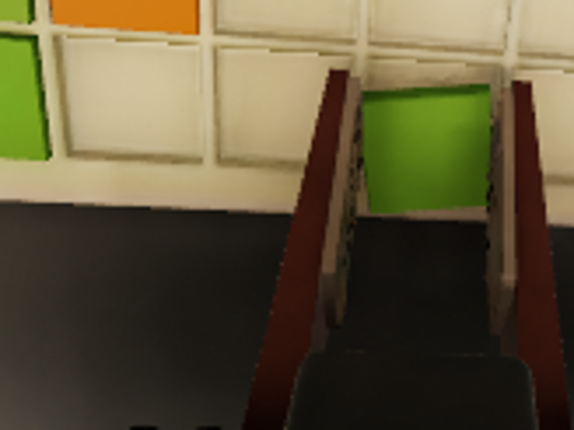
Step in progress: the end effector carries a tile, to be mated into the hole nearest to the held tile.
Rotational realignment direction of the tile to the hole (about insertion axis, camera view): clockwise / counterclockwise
clockwise

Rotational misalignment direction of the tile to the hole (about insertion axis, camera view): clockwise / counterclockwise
counterclockwise

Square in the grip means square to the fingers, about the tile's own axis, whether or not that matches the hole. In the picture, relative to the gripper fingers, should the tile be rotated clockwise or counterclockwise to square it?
It should be rotated clockwise.

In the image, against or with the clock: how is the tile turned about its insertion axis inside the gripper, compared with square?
against the clock

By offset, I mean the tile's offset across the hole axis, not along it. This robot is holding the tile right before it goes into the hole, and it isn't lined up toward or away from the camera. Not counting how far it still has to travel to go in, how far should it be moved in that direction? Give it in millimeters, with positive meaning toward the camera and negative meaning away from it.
+4.9 mm

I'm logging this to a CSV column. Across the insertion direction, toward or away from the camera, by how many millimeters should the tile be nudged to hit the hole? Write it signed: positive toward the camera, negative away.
4.9

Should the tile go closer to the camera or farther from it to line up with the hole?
Closer
